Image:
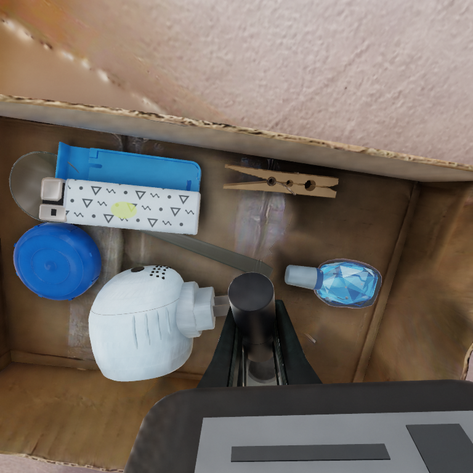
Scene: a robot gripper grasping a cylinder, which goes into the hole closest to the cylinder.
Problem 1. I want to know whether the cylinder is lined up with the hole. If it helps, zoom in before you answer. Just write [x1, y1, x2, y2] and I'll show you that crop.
[200, 240, 340, 380]
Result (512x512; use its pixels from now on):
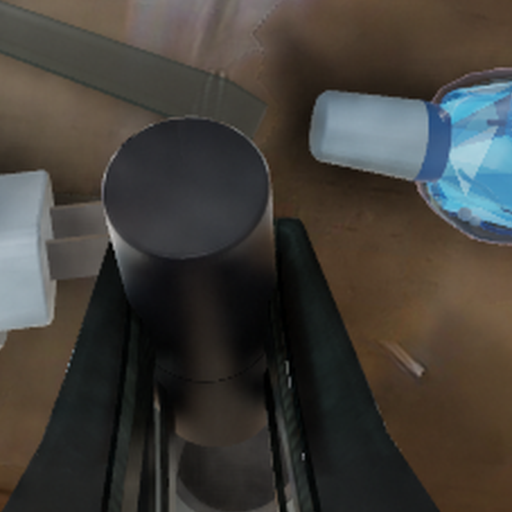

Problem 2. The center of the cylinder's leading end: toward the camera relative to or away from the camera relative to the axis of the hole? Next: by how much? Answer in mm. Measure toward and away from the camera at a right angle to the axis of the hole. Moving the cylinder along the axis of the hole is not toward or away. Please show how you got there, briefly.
Leading end at x=216, y=383, hole at x=234, y=446
Gap along the axis ≈ 18.2 mm
Pushed straight in, it lands at x=223, y=434
Its miss has a component of 13.1 px away from the camera
Scale that way ≈ 6.83 px/mm
Offset = 13.1 / 6.83 = 1.9 mm
So: Away, 1.9 mm

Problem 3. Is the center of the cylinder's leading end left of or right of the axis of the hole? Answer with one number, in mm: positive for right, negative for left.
-1.3

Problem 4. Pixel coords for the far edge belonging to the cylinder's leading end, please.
x=208, y=323

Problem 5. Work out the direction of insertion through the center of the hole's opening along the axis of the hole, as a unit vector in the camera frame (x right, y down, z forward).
[0.12, 0.68, 0.72]

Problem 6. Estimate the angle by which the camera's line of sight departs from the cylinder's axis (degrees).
23°
